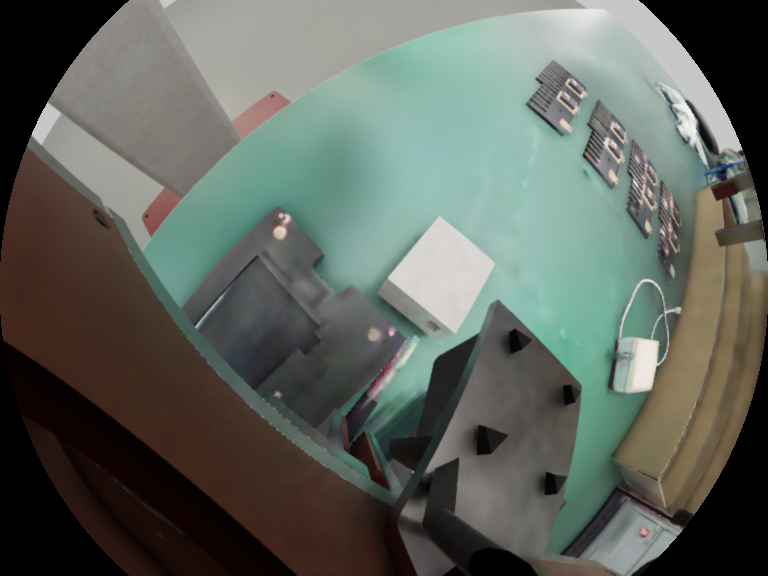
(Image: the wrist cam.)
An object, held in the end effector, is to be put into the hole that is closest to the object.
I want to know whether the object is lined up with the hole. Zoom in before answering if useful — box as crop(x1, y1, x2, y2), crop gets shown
crop(360, 280, 470, 390)
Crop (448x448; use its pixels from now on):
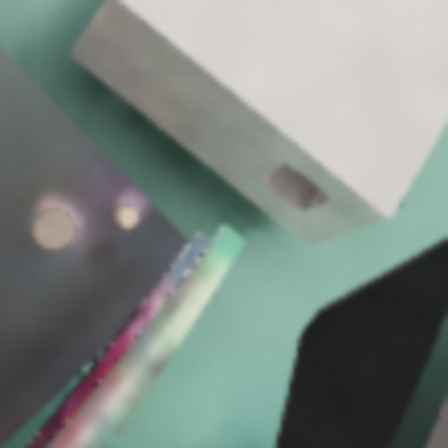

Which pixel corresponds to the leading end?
x=221, y=236

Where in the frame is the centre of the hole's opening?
x=295, y=188

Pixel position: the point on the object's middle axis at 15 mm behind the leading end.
x=153, y=332

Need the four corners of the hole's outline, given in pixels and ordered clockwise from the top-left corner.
x=259, y=178, x=288, y=162, x=333, y=199, x=301, y=212

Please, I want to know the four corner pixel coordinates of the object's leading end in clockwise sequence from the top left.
x=197, y=231, x=226, y=224, x=245, y=240, x=216, y=247

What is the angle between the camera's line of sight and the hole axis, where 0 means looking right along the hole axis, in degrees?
67°

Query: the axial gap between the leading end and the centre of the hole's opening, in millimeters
12.1 mm

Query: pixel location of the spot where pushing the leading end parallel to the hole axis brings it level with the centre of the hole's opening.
x=272, y=162

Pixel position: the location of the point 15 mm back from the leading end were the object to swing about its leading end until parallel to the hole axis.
x=152, y=332

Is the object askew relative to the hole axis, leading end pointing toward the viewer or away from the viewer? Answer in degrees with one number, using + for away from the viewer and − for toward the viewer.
1

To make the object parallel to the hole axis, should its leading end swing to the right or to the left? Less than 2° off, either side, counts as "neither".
neither

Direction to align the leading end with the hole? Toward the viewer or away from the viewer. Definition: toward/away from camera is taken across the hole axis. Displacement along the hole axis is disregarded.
away

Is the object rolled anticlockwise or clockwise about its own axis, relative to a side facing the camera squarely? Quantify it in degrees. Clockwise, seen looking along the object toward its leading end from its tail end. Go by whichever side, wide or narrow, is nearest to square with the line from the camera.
Can't tell exactly from this view: probably between 32° clockwise and 3° clockwise. A closer look or another angle would help.

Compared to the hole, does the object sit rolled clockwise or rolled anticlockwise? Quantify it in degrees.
Unclear from this view: probably between 21° clockwise and 9° anticlockwise. I'd look again from closer, or from another side.
